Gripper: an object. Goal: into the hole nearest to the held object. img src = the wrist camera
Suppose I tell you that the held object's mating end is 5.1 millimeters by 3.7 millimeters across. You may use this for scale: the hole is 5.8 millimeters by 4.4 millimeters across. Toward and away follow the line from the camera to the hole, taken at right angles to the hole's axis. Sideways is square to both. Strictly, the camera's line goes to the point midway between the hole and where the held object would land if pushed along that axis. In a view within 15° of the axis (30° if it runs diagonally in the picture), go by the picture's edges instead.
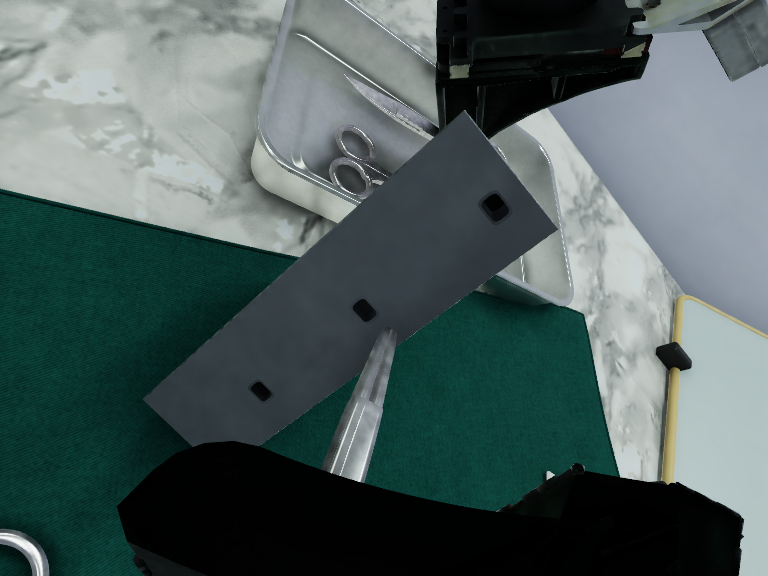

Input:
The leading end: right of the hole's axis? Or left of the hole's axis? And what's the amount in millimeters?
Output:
right, 7.3 mm

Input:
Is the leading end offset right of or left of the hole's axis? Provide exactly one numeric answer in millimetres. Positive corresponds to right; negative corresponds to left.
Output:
+7.3

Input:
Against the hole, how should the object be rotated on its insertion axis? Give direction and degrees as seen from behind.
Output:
Clockwise 16°

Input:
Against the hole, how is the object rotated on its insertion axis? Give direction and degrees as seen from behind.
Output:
Anticlockwise 16°

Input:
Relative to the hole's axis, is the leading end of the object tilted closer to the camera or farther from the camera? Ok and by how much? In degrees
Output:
closer, 22°

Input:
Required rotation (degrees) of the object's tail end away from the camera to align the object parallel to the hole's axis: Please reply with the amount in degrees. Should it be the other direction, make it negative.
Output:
-22

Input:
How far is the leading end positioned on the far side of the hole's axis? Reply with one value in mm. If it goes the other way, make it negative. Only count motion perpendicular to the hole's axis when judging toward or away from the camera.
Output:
-5.9

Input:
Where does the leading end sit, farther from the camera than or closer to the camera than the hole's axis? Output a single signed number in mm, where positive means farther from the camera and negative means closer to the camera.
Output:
-5.9
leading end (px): (390, 329)
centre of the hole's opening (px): (364, 310)
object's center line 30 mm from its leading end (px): (348, 455)
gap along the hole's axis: 15.7 mm
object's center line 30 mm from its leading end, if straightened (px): (361, 410)
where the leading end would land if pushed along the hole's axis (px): (400, 302)
